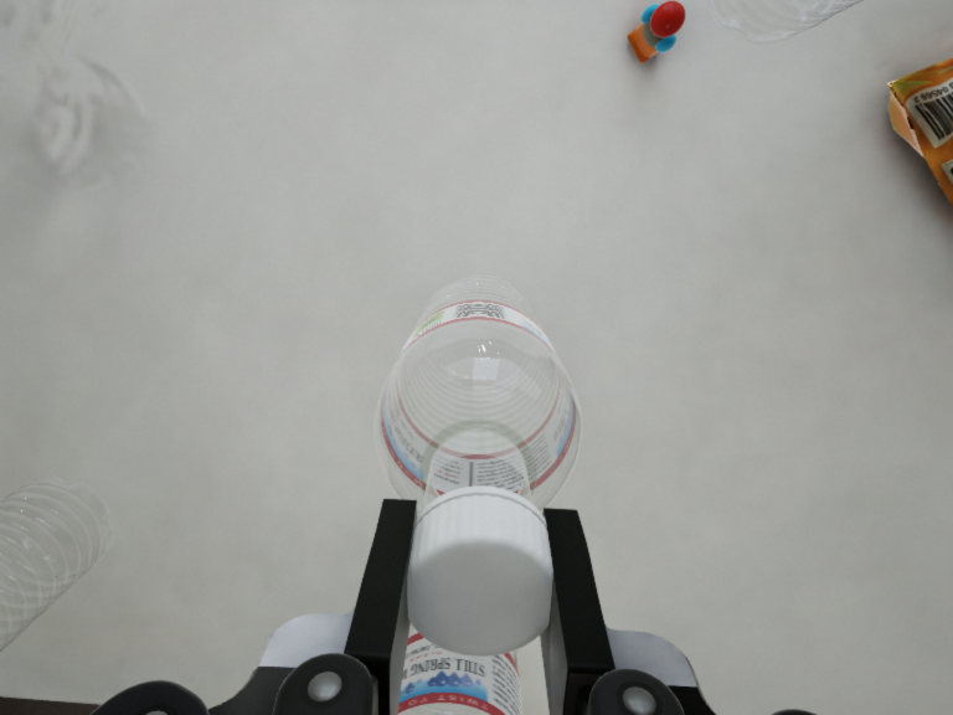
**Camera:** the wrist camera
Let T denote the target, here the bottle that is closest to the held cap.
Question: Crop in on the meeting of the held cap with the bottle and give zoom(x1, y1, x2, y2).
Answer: zoom(310, 340, 620, 650)
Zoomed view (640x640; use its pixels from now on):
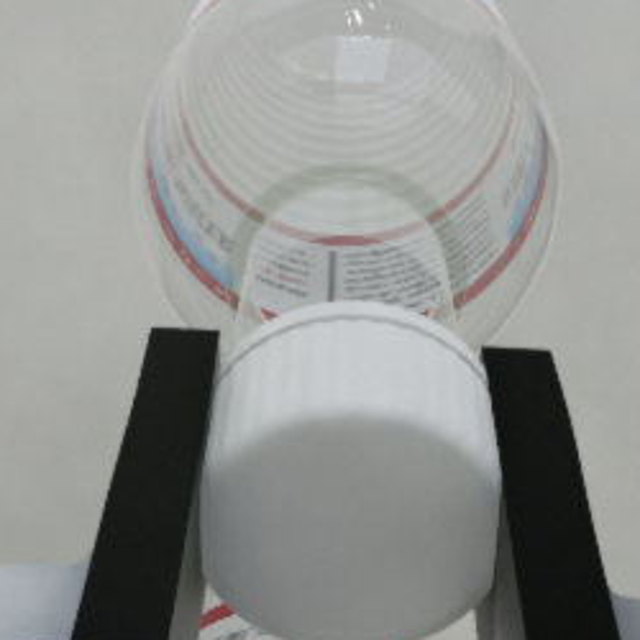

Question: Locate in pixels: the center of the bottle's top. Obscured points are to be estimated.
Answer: (346, 280)

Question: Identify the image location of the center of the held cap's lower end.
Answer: (351, 424)

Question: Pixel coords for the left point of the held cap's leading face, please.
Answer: (204, 422)

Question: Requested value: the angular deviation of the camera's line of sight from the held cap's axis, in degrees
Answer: 39°

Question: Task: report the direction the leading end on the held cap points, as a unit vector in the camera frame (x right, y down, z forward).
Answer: [0.01, -0.35, 0.94]

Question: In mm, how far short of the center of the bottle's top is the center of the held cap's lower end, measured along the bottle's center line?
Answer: 30 mm

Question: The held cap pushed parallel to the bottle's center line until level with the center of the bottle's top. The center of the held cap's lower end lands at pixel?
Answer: (351, 281)

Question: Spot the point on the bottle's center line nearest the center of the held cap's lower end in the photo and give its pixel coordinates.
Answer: (344, 423)

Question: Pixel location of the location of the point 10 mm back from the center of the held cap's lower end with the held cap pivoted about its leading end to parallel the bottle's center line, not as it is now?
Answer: (351, 490)

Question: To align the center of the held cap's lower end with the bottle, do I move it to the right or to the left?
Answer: left

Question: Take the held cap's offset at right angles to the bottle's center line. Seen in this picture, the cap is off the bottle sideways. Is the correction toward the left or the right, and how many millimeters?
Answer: Toward the left, 1 mm

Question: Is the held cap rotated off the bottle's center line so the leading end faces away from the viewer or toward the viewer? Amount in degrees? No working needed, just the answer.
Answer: toward, 6°

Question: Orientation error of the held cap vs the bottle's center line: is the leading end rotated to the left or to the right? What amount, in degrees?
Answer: 0°

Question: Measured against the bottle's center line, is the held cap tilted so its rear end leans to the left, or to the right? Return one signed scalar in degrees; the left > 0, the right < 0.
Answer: 0

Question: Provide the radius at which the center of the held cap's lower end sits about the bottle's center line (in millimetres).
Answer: 1 mm
